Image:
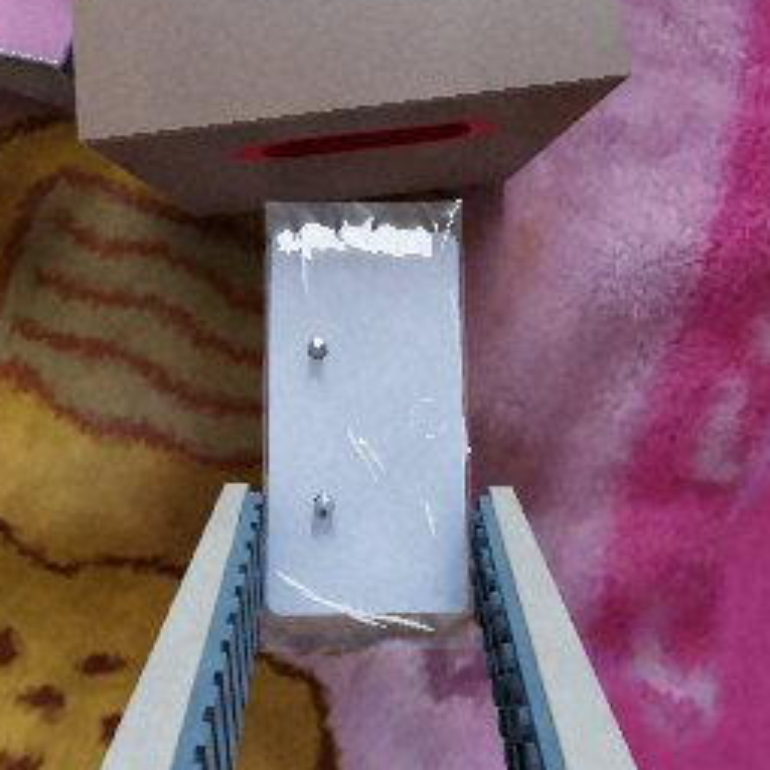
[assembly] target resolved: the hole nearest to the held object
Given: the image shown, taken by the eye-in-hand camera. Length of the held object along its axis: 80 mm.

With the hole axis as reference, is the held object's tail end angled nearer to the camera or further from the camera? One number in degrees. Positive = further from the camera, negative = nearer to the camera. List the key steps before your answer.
If it were straight, the held object would be seen about 79° from end-on
It's seen about 80° from end-on
Its tail end leans 80 - 79 = 1° further from the camera, so its leading end points nearer to the camera
Answer: 1
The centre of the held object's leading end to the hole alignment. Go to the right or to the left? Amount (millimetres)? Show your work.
Leading end at (363, 200), hole at (366, 140)
Gap along the axis ≈ 11.3 mm
Pushed straight in, it lands at (356, 144)
Its miss has a component of 11.1 px to the left
Scale that way ≈ 5.11 px/mm
Offset = 11.1 / 5.11 = 2.2 mm
Answer: Right, 2.2 mm
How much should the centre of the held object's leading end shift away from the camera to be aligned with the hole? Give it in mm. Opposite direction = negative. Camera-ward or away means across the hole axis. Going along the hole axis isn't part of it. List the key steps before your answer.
Leading end at (363, 200), hole at (366, 140)
Gap along the axis ≈ 11.3 mm
Pushed straight in, it lands at (356, 144)
Its miss has a component of 2.4 px further from the camera
Scale that way ≈ 1.44 px/mm
Offset = 2.4 / 1.44 = 1.7 mm
Answer: -1.7
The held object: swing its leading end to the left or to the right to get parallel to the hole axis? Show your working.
Leading end at (363, 200)
50 mm back along its center line: (364, 470)
If it were straight, that would be at (398, 469)
The difference has a component of 33.8 px to the left
At about 5.49 px/mm, that's 33.8 / 5.49 = 6.2 mm
Its tail end leans asin(6.2 / 50) = 7° that way, so its leading end points to the right
Answer: Left
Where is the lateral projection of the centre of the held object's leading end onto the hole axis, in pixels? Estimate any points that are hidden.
(374, 197)
